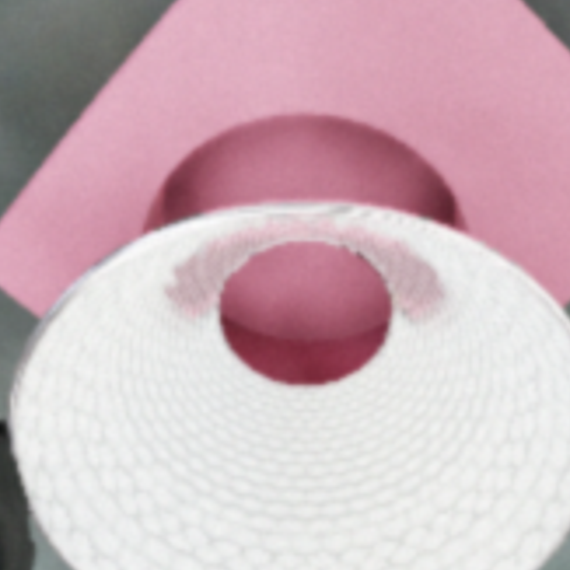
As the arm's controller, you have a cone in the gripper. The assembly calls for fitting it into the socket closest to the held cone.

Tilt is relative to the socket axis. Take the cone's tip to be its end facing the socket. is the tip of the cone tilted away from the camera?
yes
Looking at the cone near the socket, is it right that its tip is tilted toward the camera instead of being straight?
No
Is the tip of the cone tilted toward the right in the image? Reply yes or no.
no
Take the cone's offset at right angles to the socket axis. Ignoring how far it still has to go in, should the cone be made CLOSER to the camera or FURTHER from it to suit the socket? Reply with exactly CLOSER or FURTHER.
CLOSER
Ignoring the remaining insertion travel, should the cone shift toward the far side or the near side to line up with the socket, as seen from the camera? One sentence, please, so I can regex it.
It should shift toward the near side.
